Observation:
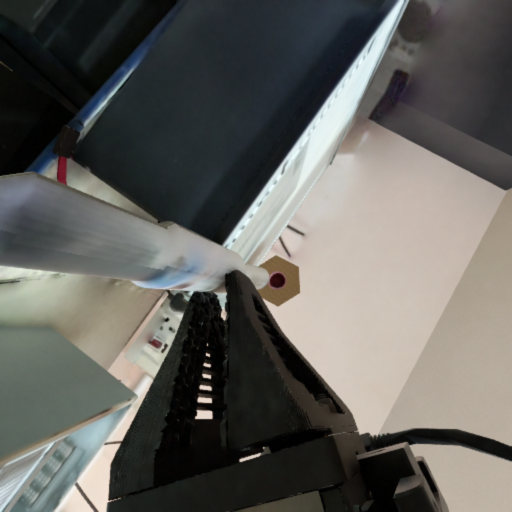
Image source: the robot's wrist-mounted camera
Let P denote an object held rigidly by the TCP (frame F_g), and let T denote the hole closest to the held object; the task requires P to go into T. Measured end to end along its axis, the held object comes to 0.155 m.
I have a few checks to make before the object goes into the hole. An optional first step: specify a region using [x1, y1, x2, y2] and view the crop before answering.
[220, 220, 320, 320]
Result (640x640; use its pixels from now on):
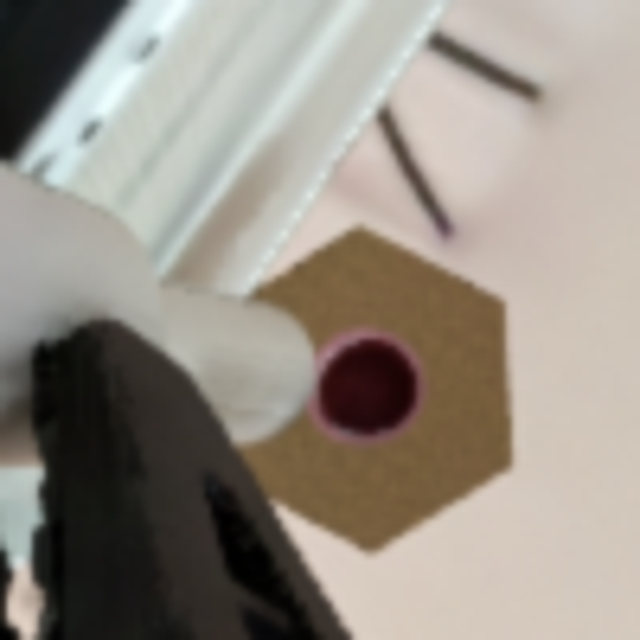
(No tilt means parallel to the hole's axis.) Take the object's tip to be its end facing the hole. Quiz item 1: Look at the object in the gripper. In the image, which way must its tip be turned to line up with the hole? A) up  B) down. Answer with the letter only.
A
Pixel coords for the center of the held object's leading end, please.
(244, 372)
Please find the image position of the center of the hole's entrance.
(364, 388)
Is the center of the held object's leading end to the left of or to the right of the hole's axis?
left
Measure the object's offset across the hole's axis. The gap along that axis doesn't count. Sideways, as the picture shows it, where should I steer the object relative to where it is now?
Further right
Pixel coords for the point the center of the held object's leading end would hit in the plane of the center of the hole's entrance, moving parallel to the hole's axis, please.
(327, 377)
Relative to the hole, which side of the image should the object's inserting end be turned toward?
Left
